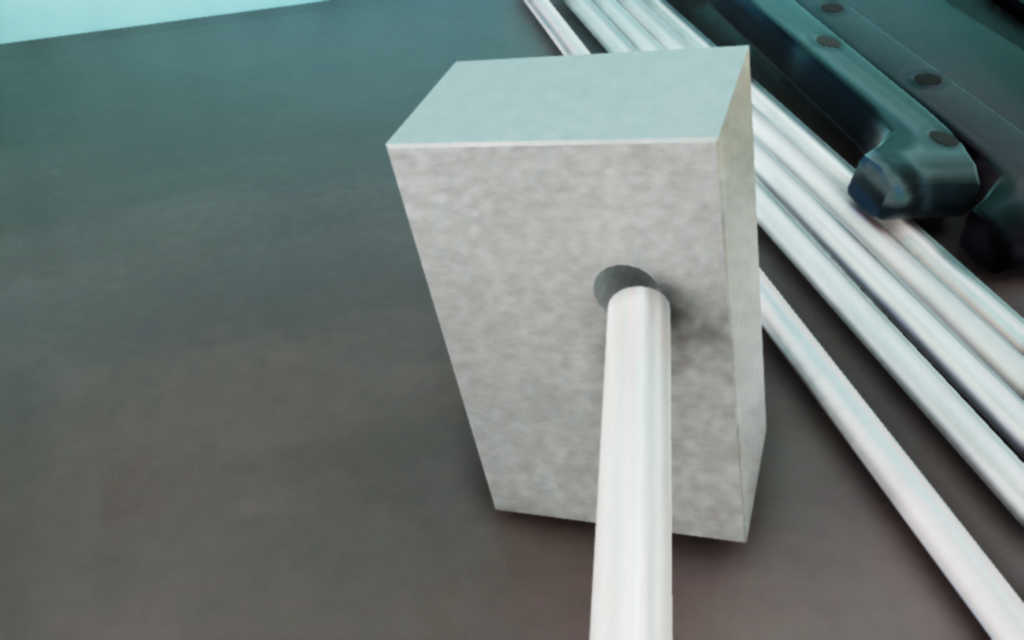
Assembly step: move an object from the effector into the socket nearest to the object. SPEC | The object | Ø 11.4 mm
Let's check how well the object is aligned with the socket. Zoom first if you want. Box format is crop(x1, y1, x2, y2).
crop(460, 220, 760, 520)
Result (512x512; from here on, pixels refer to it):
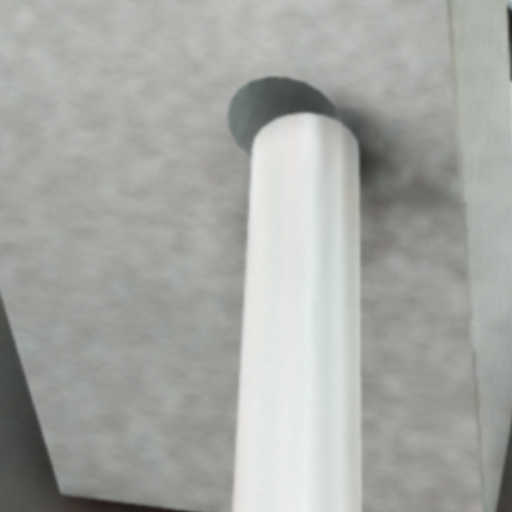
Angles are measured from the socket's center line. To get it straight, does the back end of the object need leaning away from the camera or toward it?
Toward the camera
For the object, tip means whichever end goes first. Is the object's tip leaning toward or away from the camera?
It's leaning toward the camera.
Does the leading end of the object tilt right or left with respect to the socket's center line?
Left
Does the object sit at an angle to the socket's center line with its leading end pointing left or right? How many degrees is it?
Left, 13°
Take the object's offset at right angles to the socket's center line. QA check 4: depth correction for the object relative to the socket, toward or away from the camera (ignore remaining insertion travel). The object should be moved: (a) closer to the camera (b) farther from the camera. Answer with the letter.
b
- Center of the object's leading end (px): (305, 150)
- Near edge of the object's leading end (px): (320, 113)
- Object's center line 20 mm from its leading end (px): (301, 292)
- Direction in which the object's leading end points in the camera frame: [0.11, -0.73, 0.68]
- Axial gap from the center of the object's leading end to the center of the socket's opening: 3.7 mm
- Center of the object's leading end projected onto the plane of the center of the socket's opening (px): (312, 129)
